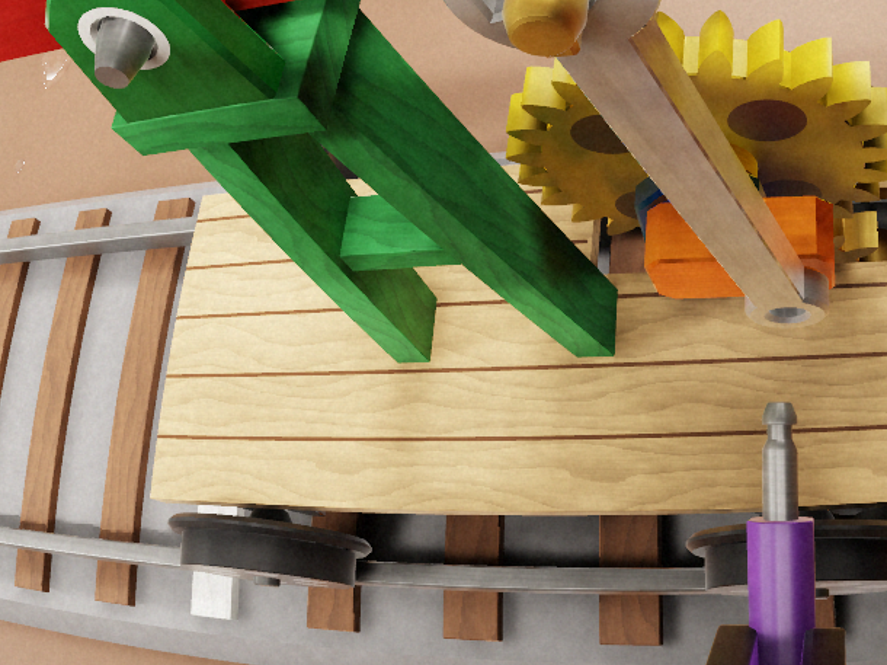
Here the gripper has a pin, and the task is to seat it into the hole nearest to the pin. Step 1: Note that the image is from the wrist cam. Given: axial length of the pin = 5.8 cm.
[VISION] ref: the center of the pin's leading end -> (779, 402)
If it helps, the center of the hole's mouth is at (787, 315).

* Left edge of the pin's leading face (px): (763, 402)
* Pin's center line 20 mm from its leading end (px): (780, 520)
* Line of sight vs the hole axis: 71°
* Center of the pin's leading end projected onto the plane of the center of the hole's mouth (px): (777, 308)
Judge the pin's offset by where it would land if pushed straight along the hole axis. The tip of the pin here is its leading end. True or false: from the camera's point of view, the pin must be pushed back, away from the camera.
True
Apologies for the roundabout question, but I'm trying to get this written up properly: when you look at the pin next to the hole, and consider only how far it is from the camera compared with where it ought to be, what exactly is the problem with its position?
It's too close to the camera
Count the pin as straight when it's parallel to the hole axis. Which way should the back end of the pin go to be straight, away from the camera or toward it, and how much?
Toward the camera, 13 degrees.
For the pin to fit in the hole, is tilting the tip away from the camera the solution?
Yes
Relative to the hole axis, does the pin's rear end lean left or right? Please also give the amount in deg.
1° left
